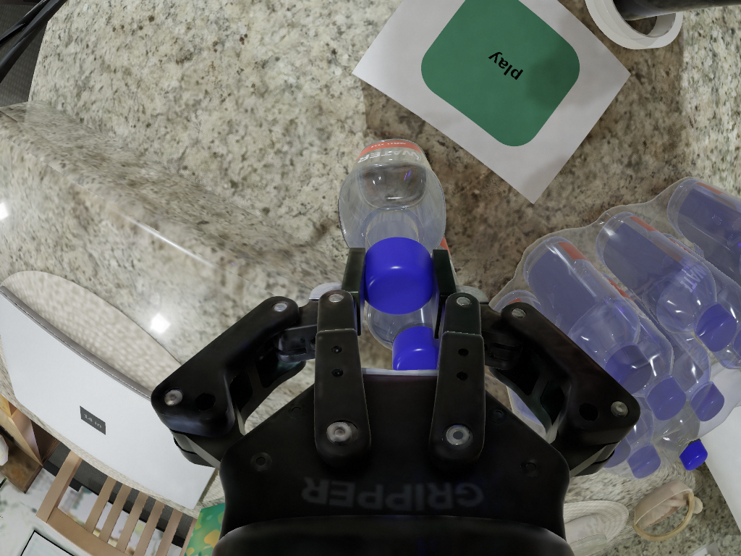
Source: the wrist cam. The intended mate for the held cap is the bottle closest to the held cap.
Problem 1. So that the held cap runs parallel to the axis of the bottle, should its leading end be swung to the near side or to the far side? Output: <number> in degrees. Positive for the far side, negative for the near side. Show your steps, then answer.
If it were straight, the held cap would be seen about 26° from end-on
It's seen about 41° from end-on
Its back end leans 41 - 26 = 15° to the far side, so its leading end points to the near side
Final answer: 15
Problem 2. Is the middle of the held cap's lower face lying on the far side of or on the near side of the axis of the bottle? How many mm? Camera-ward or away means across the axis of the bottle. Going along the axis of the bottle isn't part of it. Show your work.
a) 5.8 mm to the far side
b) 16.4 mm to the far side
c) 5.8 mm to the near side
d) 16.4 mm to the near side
Leading end at [397, 263], bottle at [391, 246]
Gap along the axis ≈ 6.5 mm
Pushed straight on, it lands at [397, 257]
Its miss has a component of 11.5 px to the far side
Scale that way ≈ 1.97 px/mm
Offset = 11.5 / 1.97 = 5.8 mm
Final answer: a
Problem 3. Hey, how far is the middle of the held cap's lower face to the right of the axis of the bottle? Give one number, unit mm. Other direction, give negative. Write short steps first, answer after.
Leading end at [397, 263], bottle at [391, 246]
Gap along the axis ≈ 6.5 mm
Pushed straight on, it lands at [397, 257]
Its miss has a component of 5.6 px right
Scale that way ≈ 2.15 px/mm
Offset = 5.6 / 2.15 = 2.6 mm
Final answer: 2.6
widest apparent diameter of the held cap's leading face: 68 px
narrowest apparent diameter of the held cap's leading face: 51 px
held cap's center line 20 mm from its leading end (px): [397, 295]
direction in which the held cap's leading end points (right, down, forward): [0.05, -0.69, 0.73]
